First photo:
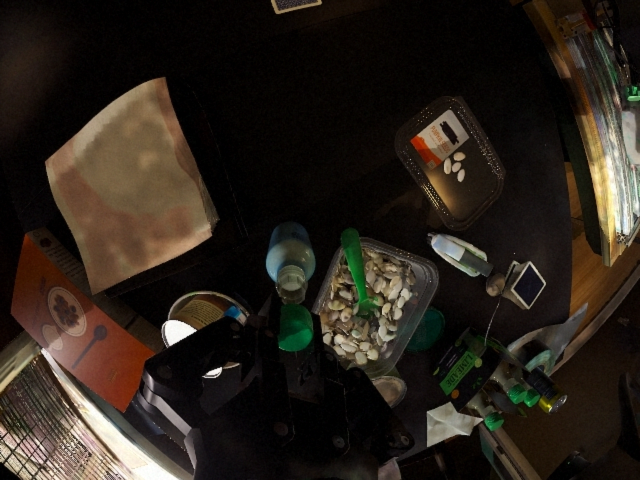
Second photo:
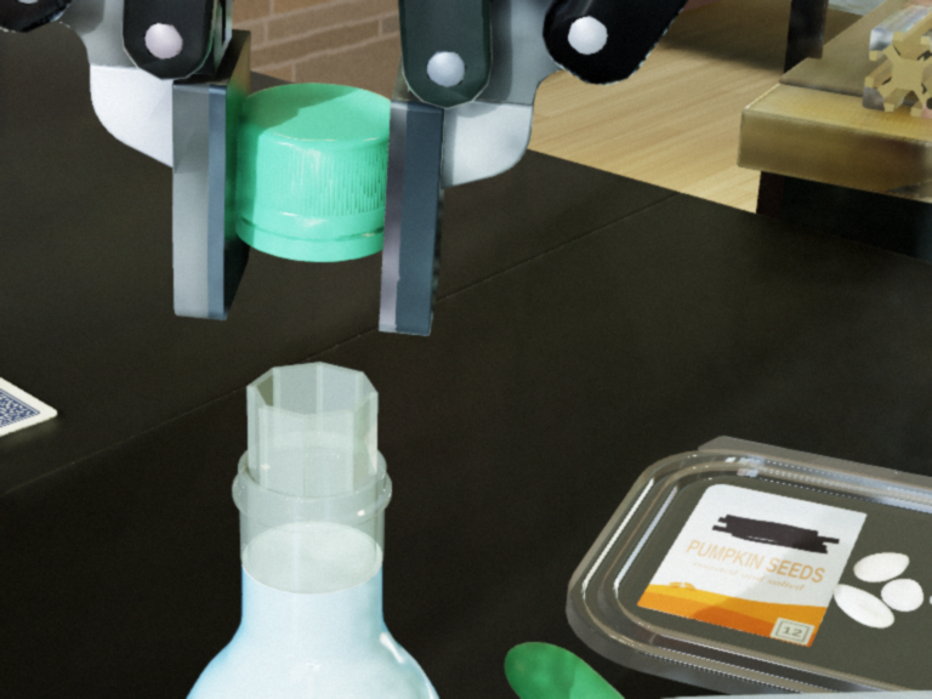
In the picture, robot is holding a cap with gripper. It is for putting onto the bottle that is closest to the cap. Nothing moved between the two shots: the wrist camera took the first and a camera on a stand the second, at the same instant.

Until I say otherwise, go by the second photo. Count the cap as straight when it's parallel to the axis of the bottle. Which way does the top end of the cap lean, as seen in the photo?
Right
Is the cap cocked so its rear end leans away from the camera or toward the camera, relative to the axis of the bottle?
Toward
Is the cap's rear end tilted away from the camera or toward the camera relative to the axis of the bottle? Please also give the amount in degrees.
Toward, 4 deg
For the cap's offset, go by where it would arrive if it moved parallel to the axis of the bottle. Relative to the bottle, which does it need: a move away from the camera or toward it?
away
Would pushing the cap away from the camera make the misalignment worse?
No
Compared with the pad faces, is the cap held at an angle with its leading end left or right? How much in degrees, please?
0 deg
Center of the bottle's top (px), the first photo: (292, 294)
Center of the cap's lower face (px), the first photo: (291, 319)
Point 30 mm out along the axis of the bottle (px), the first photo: (293, 314)
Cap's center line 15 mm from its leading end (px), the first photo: (292, 333)
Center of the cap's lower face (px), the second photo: (317, 225)
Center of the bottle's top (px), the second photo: (312, 389)
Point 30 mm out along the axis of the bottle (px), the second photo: (312, 212)
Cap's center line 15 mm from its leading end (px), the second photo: (319, 132)
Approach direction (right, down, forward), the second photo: [-0.03, 0.91, 0.42]
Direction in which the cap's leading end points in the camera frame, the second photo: [-0.07, 0.87, 0.48]
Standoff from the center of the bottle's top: 29.4 mm
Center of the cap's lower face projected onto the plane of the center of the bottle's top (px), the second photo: (317, 401)
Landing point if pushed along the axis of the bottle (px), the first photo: (291, 299)
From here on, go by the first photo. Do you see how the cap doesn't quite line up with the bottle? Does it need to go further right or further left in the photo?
It needs to go further right.
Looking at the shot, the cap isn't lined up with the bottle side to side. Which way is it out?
Left
